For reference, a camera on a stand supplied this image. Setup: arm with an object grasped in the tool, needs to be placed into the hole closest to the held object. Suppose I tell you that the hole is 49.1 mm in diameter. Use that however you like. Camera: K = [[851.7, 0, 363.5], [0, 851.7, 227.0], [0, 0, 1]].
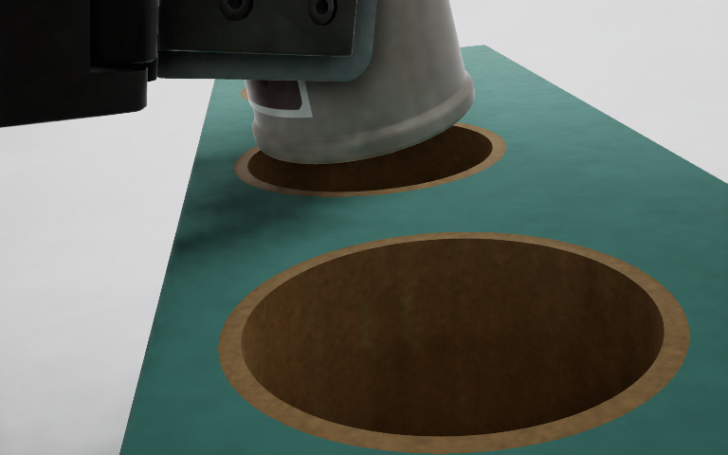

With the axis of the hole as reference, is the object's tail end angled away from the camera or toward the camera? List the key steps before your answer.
If it were straight, the object would be seen about 77° from end-on
It's seen about 70° from end-on
Its tail end leans 77 - 70 = 7° toward the camera, so its leading end points away from the camera
Final answer: toward
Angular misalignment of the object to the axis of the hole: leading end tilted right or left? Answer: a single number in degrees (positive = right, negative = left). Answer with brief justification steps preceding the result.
Leading end at (364, 118)
10 mm back along its center line: (354, 70)
If it were straight, that would be at (360, 67)
The difference has a component of 6.1 px left
At about 5.16 px/mm, that's 6.1 / 5.16 = 1.2 mm
Its tail end leans asin(1.2 / 10) = 7° that way, so its leading end points right
Final answer: 7
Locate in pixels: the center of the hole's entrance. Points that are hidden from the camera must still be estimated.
(369, 152)
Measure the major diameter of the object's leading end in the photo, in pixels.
223 px
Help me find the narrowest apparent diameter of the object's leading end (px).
77 px
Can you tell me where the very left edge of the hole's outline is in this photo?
(247, 162)
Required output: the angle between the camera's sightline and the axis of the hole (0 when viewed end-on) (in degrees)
74 deg
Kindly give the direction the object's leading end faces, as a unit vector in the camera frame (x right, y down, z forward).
[0.20, 0.87, 0.45]
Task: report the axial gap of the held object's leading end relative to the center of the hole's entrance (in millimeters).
6.9 mm
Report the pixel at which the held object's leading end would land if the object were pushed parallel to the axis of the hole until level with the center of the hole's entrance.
(367, 151)
